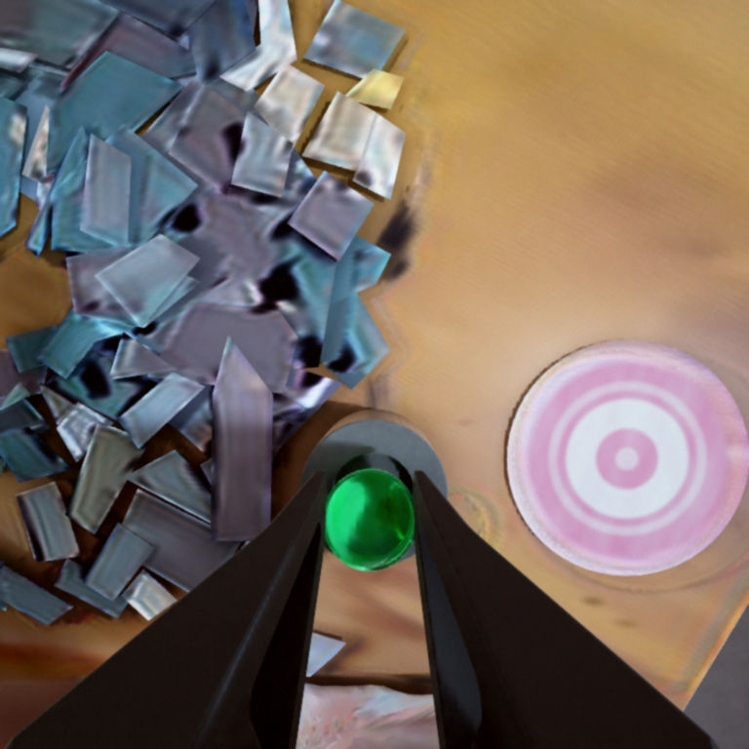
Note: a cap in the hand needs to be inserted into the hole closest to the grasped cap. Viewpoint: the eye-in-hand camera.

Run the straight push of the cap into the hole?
Not yet. Swing the cap's rear end 15 deg away from the viewer, pivoting on its leading end. Shift the cap 2.4 mm toward the viewer. Then guide it straight in.

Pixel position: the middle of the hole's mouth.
(373, 494)

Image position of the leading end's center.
(371, 512)

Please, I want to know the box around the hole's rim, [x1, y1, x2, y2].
[332, 453, 414, 534]

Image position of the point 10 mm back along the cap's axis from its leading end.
(369, 518)

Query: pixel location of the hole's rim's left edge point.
(332, 490)

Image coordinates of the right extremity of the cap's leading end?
(413, 516)

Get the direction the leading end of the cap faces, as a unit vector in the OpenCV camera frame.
[0.02, 0.23, 0.97]

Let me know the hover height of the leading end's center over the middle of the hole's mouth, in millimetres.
10.7

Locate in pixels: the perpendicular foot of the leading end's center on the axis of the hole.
(372, 505)

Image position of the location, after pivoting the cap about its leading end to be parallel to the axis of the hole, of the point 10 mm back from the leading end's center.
(369, 526)

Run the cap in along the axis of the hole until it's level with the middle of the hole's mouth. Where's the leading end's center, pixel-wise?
(372, 500)
